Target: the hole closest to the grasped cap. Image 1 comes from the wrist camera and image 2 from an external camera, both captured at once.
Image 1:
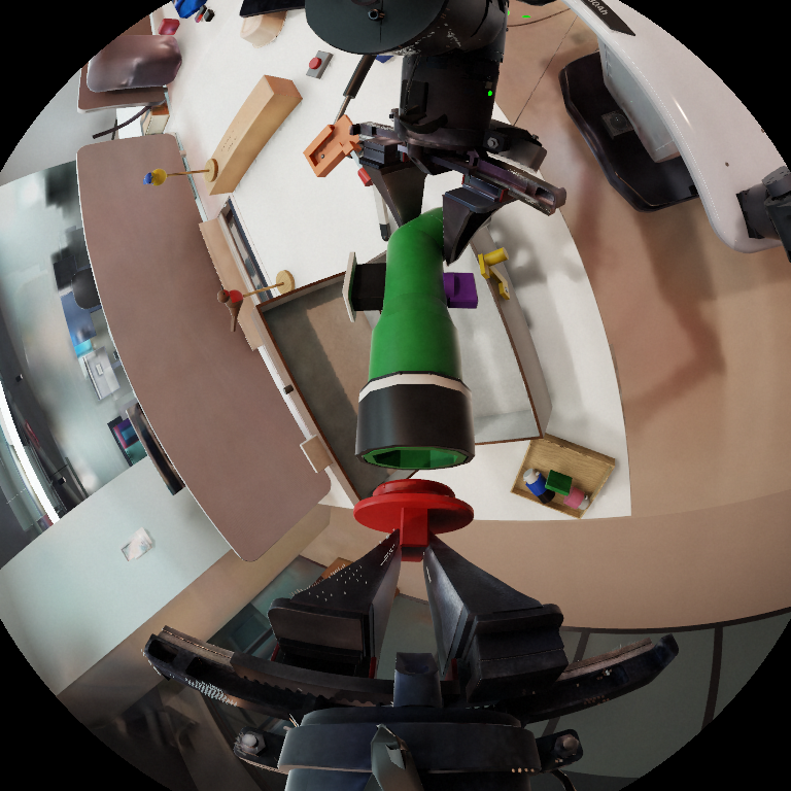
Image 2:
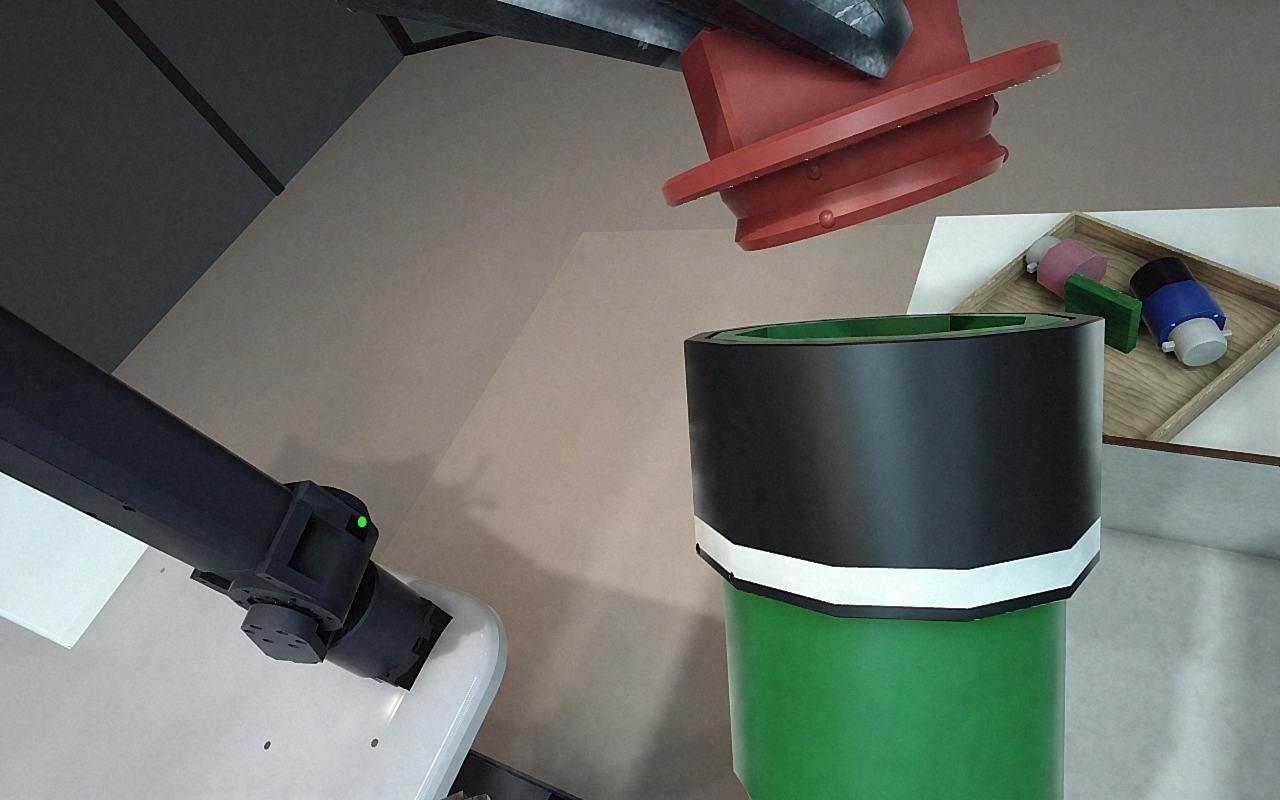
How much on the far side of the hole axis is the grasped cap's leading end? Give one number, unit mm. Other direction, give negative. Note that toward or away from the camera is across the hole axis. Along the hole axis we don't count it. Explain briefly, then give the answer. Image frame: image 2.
Image 2: leading end at (864, 209), hole at (877, 325)
Image 1: leading end at (414, 494), hole at (415, 460)
Let g be the gap along the axis, d the offset away from image 2's camera, and s the offset to the right in image 2
s ≈ -1.5 mm
In image 2 it looks 18.2 mm out along the axis: 1.0 g + 0.06 d = 18.2
In image 1 it looks -0.2 mm across the axis (right is positive): 0.83 d - 0.56 s = -0.2
Solving: g = 18.3 mm, d = -1.3 mm
Answer: -1.3
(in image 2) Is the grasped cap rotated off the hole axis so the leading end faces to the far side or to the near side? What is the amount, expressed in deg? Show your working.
If it were straight, the grasped cap would be seen about 95° from end-on
It's seen about 86° from end-on
Its back end leans 95 - 86 = 9° to the near side, so its leading end points to the far side
Answer: far side, 9 degrees
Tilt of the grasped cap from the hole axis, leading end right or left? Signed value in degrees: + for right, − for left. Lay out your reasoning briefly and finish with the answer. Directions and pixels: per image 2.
Leading end at (864, 209)
20 mm back along its center line: (830, 78)
If it were straight, that would be at (861, 74)
The difference has a component of 30.9 px left
At about 6.96 px/mm, that's 30.9 / 6.96 = 4.4 mm
Its back end leans asin(4.4 / 20) = 13° that way, so its leading end points right
Answer: 13
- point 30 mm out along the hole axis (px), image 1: (414, 518)
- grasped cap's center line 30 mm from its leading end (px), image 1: (412, 553)
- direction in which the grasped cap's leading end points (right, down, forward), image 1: [0.05, -0.77, 0.64]
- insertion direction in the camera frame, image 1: [0.03, -0.91, 0.40]
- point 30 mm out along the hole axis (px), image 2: (872, 131)
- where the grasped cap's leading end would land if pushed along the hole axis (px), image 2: (867, 326)
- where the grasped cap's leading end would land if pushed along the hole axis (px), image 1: (414, 459)
